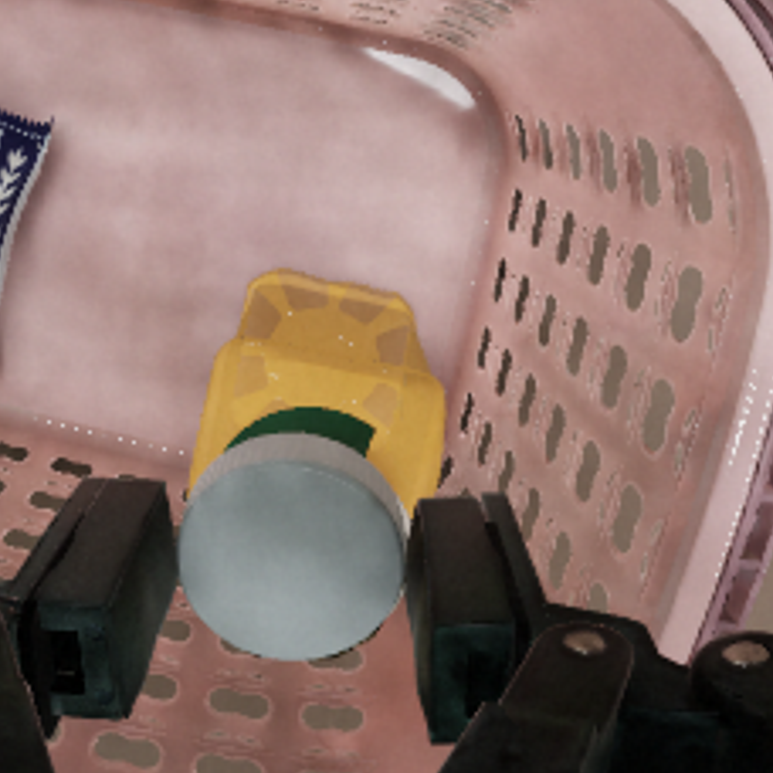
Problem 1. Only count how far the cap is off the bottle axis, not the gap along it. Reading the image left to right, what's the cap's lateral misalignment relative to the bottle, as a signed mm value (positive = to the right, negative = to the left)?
-3.0 mm

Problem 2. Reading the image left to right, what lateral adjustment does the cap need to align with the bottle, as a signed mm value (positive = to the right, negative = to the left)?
+3.0 mm

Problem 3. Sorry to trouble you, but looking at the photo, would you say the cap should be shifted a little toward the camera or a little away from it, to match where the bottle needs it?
away
